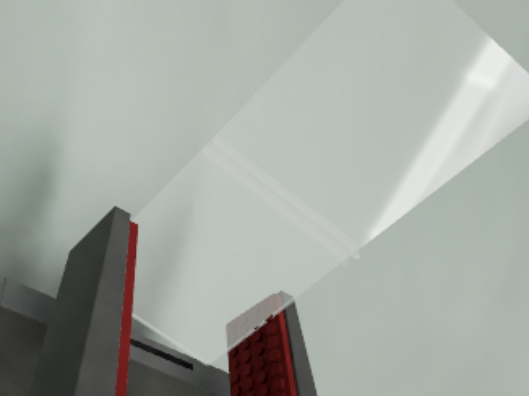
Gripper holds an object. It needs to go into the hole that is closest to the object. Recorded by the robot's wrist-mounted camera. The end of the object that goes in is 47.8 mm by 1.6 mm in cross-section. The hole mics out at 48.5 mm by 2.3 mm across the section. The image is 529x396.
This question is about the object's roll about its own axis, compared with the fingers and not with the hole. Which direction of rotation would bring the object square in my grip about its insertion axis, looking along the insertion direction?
Counterclockwise
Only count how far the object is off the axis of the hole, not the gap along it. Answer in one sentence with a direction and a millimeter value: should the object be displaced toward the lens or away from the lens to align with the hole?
It should be displaced 2 mm toward the lens.
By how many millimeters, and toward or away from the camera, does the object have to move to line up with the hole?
2 mm toward the camera.
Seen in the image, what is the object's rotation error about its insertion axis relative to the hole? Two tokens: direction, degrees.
clockwise 12
